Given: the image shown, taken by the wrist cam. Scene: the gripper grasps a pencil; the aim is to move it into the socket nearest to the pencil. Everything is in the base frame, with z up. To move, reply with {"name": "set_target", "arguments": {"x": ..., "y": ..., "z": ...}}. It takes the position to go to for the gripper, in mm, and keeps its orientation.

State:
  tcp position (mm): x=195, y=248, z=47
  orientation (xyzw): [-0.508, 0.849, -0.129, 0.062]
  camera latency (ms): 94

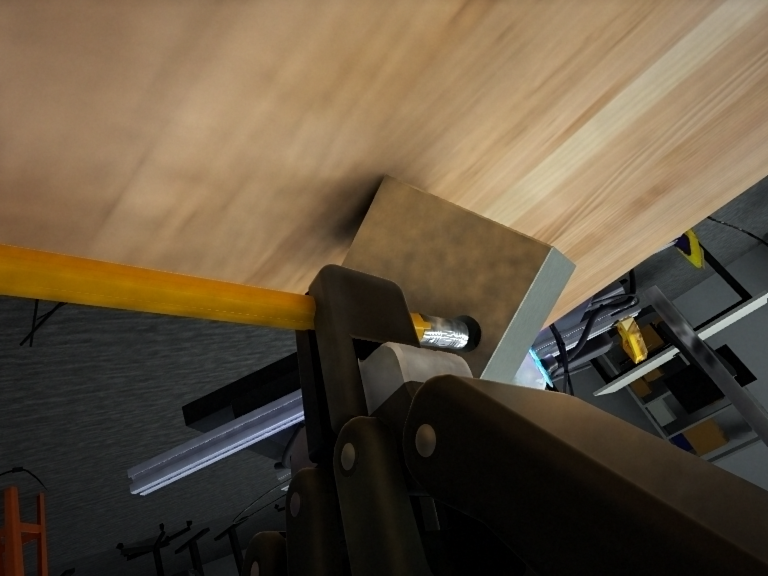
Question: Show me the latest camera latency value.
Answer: 94 ms
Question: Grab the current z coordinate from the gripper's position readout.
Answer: 47 mm
